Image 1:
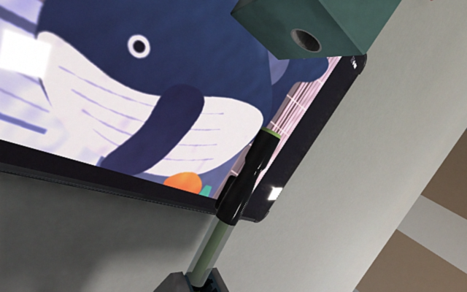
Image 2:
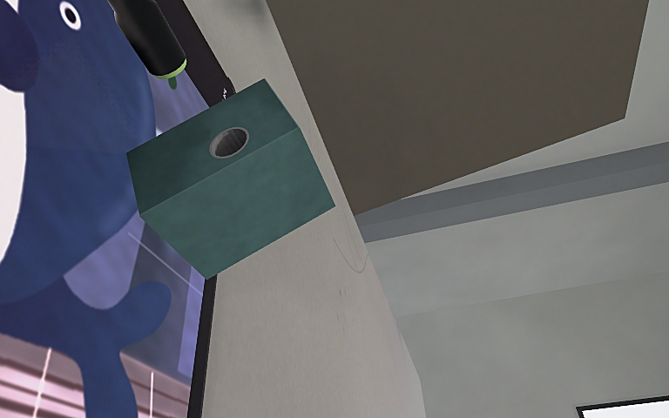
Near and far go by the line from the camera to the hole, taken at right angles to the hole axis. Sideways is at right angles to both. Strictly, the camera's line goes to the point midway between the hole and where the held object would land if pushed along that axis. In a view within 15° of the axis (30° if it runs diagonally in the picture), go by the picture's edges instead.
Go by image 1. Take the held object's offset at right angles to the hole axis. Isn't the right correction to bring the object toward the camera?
Yes
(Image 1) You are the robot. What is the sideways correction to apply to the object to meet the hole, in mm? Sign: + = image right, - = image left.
-8 mm
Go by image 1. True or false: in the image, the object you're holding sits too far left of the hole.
False
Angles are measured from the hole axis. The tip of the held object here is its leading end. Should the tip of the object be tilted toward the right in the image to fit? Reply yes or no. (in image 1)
yes
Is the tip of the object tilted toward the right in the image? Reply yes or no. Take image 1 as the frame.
no
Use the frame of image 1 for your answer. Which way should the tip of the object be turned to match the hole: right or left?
Right
